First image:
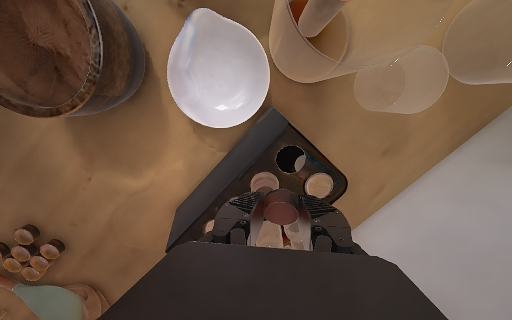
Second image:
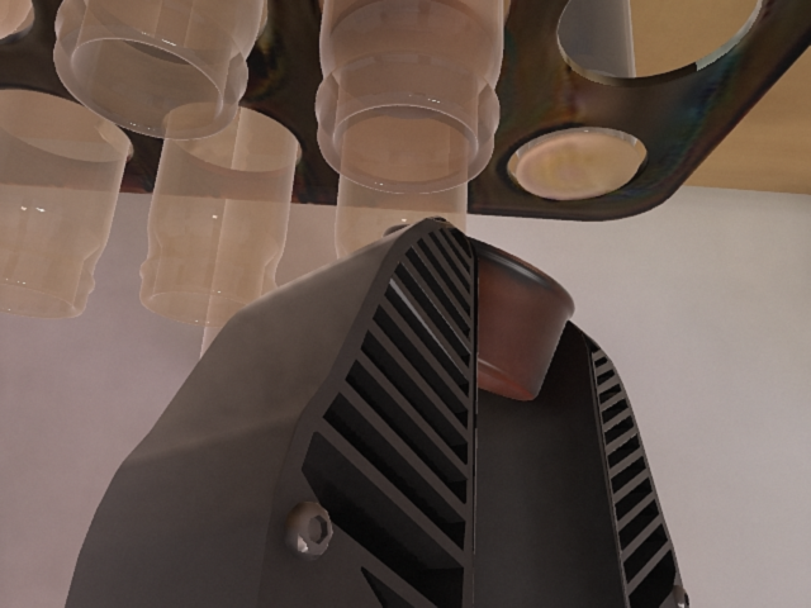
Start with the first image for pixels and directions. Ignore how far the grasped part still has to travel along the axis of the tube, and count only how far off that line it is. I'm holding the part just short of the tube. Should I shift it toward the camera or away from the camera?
I should shift it away from the camera.
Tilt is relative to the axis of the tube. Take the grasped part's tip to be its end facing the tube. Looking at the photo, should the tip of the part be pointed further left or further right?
It should be pointed further left.
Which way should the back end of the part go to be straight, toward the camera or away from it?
Toward the camera, by 19°.
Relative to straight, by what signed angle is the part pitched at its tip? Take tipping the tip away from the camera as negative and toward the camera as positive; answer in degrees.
+19°
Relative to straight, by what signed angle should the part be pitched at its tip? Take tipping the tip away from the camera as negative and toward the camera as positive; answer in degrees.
-19°
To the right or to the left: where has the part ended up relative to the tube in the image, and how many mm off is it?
To the right, 14.1 mm
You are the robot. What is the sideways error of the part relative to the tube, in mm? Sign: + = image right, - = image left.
+14.1 mm
